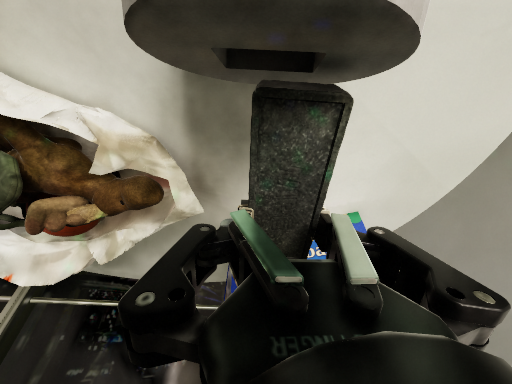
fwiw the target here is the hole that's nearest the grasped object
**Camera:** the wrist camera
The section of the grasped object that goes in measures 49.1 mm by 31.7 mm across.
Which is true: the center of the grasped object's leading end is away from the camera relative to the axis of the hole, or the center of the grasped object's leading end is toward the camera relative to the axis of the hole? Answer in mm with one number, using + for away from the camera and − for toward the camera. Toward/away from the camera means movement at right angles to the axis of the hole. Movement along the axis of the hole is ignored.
3.0

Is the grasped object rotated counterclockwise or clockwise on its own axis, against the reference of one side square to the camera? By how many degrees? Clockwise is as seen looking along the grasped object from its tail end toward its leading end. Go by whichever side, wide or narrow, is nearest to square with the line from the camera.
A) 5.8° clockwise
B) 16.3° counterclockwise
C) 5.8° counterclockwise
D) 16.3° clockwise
A

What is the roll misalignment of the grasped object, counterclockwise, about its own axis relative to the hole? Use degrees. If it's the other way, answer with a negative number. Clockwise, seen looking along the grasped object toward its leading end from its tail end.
0.3

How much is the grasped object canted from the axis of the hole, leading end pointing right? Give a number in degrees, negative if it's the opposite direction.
1.3

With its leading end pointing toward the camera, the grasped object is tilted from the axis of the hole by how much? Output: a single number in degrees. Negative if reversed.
17.6

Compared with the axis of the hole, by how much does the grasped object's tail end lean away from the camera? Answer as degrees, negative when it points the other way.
17.6

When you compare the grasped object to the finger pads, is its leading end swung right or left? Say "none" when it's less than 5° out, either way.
none

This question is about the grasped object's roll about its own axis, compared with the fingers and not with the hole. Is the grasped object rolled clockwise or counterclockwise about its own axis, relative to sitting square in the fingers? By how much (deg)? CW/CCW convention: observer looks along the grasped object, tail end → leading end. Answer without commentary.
Counterclockwise, 8.0°
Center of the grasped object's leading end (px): (301, 84)
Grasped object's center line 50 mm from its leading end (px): (288, 169)
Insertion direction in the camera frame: [0.06, -0.95, -0.30]
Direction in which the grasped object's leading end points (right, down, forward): [0.05, -0.82, -0.57]
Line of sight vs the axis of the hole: 75.1°
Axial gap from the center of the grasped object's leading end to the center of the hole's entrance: 9.2 mm
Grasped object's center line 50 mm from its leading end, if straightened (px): (290, 177)
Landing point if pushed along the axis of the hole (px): (303, 65)
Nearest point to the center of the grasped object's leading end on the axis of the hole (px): (267, 82)
